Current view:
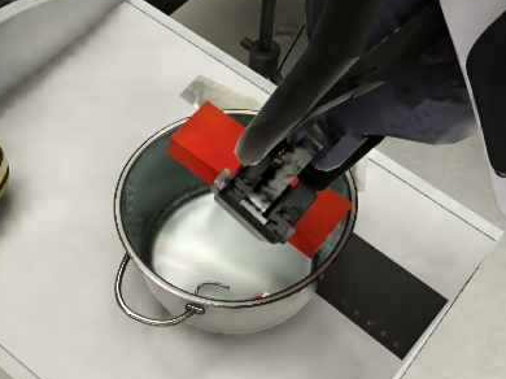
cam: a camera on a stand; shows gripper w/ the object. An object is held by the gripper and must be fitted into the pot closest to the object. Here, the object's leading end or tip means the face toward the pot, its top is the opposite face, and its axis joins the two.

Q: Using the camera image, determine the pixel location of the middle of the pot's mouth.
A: (235, 199)

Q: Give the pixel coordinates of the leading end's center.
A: (254, 185)

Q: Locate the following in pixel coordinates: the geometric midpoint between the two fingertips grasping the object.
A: (255, 188)

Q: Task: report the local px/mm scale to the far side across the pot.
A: 1.6

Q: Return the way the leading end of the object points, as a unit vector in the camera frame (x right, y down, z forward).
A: [-0.12, 0.35, 0.93]

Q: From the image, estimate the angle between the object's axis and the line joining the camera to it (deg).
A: 34 deg

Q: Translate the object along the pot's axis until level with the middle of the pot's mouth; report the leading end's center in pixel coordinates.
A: (253, 198)

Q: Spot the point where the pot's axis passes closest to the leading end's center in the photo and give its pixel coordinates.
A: (236, 187)

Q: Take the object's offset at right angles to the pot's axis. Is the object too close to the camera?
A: No.

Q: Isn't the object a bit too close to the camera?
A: No

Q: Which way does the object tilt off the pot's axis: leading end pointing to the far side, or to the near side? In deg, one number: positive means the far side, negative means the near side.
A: 6

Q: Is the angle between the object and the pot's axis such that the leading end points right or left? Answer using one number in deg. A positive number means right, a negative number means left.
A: -9

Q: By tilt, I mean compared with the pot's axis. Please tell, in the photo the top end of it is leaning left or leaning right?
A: right

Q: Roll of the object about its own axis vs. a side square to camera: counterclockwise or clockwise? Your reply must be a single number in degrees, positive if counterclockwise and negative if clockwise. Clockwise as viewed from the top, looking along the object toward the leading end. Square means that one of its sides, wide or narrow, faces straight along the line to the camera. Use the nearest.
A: -15

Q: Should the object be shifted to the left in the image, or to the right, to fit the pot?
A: It should be shifted to the left.

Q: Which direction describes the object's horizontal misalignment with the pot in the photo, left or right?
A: Right
